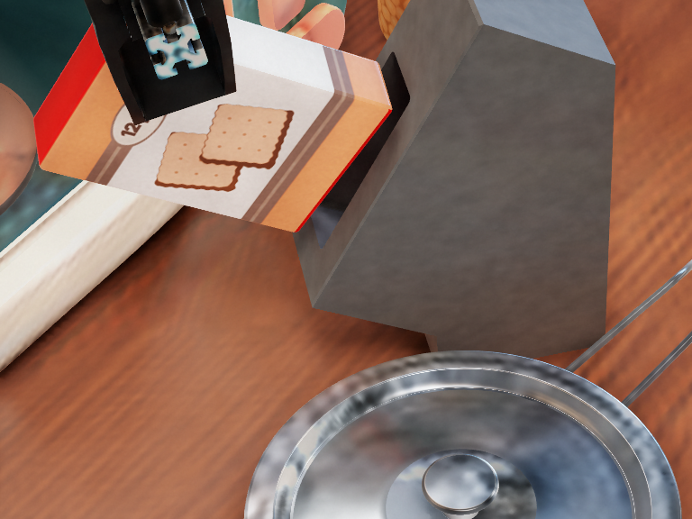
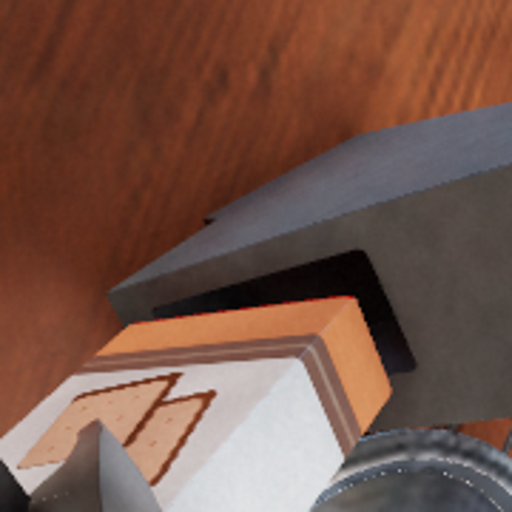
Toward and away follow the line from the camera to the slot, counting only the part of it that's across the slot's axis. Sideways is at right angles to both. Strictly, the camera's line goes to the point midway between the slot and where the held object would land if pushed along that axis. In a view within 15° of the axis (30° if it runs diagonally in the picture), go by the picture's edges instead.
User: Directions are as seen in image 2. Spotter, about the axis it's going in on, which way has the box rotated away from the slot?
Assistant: Clockwise
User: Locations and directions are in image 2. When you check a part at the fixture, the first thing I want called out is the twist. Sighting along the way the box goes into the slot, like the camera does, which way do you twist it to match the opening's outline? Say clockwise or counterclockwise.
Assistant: counterclockwise
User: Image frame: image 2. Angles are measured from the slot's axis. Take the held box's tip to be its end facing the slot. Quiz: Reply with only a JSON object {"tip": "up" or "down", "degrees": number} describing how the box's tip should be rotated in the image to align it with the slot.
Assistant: {"tip": "down", "degrees": 5}
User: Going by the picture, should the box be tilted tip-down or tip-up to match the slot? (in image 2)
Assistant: tip-down
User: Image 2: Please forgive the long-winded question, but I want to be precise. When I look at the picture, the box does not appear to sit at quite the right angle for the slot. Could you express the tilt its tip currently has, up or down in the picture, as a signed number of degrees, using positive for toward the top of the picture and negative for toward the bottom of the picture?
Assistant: +5°
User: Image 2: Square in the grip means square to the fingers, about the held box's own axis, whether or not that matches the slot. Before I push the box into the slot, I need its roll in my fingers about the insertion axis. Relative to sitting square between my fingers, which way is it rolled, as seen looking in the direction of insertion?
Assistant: Clockwise
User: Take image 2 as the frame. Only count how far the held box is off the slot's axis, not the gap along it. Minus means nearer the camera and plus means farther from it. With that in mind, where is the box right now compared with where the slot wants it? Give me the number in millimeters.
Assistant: +1 mm
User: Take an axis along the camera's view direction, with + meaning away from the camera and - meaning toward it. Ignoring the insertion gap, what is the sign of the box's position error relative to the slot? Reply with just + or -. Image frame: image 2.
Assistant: +
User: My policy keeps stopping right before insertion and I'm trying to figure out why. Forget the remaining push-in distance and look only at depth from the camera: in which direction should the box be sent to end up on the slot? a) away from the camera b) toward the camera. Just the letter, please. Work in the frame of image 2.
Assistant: b
